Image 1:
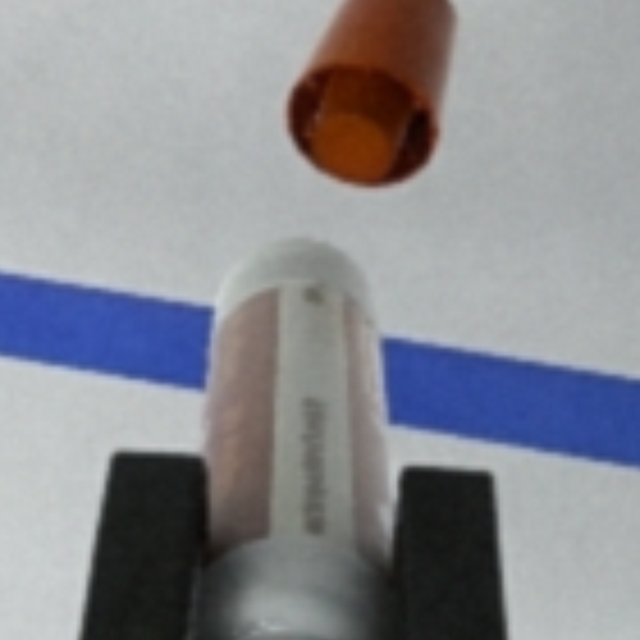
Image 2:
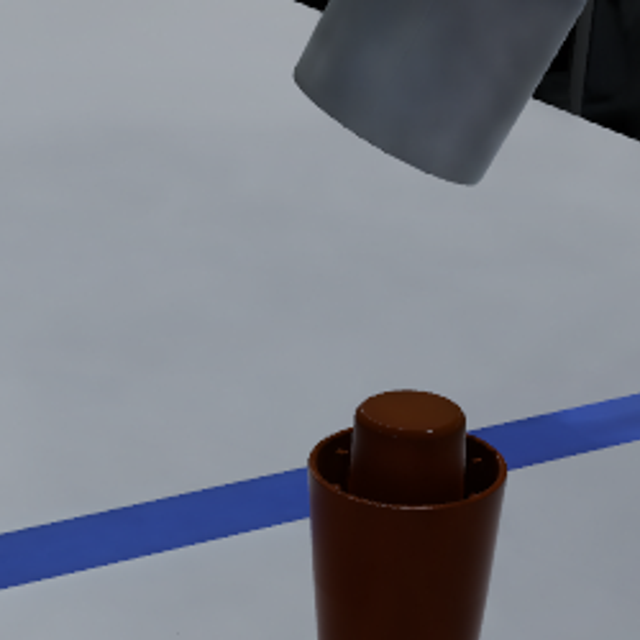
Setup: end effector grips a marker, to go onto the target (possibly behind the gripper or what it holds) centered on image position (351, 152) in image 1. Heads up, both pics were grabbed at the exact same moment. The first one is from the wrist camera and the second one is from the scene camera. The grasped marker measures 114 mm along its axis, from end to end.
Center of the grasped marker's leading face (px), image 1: (296, 315)
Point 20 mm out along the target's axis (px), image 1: (311, 260)
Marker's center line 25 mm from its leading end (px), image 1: (295, 391)
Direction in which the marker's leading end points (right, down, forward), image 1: [0.03, -0.28, 0.96]
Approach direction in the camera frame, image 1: [0.25, -0.63, 0.74]
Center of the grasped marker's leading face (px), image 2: (386, 128)
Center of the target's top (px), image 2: (410, 409)
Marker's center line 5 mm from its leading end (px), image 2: (417, 73)
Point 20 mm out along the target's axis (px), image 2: (422, 188)
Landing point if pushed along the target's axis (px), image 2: (374, 414)
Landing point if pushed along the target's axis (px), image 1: (347, 175)

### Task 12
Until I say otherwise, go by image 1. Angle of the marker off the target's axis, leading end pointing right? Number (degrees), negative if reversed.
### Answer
-5.4

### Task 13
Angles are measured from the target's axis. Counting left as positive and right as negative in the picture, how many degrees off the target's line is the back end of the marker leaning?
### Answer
-5.4°

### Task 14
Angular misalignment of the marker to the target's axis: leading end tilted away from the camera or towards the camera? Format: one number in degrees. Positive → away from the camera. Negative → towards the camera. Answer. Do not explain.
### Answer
26.7

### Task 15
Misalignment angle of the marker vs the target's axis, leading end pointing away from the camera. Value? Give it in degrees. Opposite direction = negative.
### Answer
26.7

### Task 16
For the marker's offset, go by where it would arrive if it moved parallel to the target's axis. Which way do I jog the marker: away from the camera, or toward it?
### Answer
toward

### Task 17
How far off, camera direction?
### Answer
3 mm too far from the camera.

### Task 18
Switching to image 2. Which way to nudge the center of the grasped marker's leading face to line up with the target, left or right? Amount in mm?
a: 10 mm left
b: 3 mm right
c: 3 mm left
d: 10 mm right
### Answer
b

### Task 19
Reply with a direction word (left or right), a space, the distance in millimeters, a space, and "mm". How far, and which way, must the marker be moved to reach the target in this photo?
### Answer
right 3 mm

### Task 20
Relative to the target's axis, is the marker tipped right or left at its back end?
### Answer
Right

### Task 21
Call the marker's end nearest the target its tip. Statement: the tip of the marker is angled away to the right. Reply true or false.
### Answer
false
